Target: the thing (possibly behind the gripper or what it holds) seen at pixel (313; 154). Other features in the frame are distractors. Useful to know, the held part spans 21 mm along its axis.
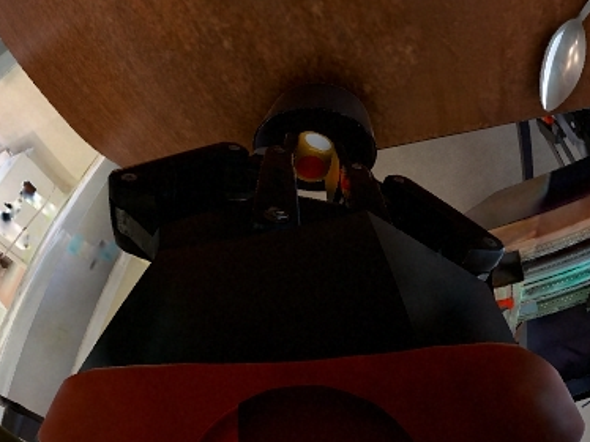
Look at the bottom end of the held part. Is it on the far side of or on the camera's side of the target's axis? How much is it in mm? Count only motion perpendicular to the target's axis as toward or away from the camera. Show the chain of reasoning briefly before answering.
Leading end at (312, 146), target at (313, 154)
Gap along the axis ≈ 14.2 mm
Pushed straight in, it lands at (315, 131)
Its miss has a component of 23.1 px towards the camera
Scale that way ≈ 1.11 px/mm
Offset = 23.1 / 1.11 = 20.8 mm
So: 20.8 mm to the camera's side

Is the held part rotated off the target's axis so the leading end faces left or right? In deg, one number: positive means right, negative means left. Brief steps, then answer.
Leading end at (312, 146)
20 mm back along its center line: (310, 165)
If it were straight, that would be at (307, 171)
The difference has a component of 2.1 px right
At about 1.84 px/mm, that's 2.1 / 1.84 = 1.1 mm
Its back end leans asin(1.1 / 20) = 3° that way, so its leading end points left
So: -3

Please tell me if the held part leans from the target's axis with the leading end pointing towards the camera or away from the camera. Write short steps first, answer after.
Leading end at (312, 146)
20 mm back along its center line: (310, 165)
If it were straight, that would be at (307, 171)
The difference has a component of 5.7 px towards the camera
At about 1.22 px/mm, that's 5.7 / 1.22 = 4.7 mm
Its back end leans asin(4.7 / 20) = 14° that way, so its leading end points away from the camera
So: away

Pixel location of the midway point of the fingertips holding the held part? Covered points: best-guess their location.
(311, 153)

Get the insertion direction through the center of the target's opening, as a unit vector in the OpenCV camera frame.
[0.18, -0.73, 0.66]

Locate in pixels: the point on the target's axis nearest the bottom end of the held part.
(311, 170)
